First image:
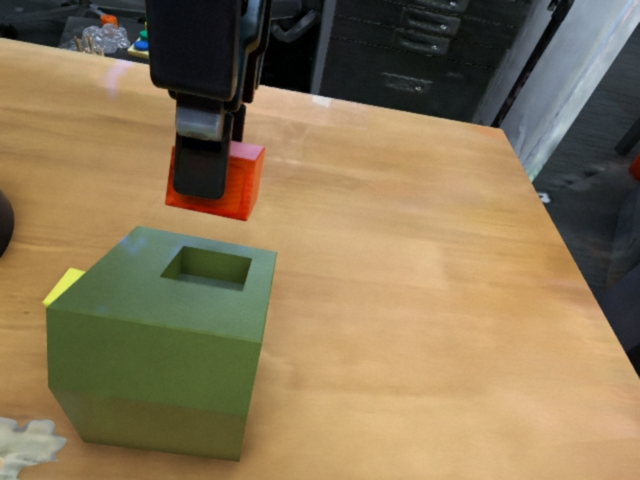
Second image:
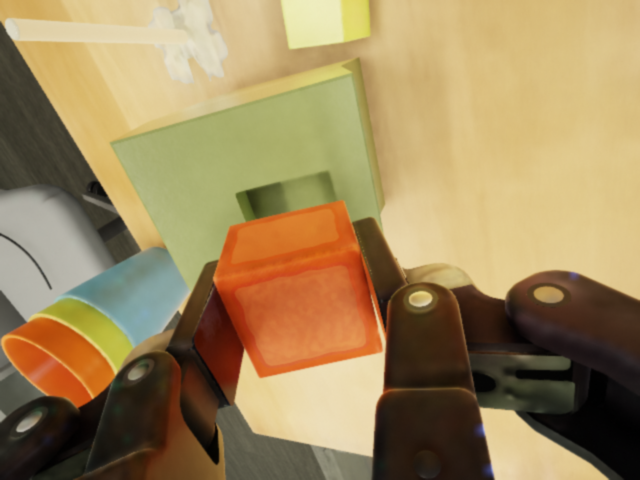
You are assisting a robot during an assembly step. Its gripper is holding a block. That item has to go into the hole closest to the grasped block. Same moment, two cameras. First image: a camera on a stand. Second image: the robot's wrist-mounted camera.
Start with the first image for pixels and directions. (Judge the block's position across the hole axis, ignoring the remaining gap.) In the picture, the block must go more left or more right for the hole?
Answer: More right

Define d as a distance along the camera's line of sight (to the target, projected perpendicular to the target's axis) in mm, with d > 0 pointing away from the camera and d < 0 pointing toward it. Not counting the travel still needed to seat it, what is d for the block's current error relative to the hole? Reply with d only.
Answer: 3.2

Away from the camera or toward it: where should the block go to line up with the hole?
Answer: Toward it

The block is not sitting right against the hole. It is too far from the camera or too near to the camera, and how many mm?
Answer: Too far from the camera, by 3.2 mm.
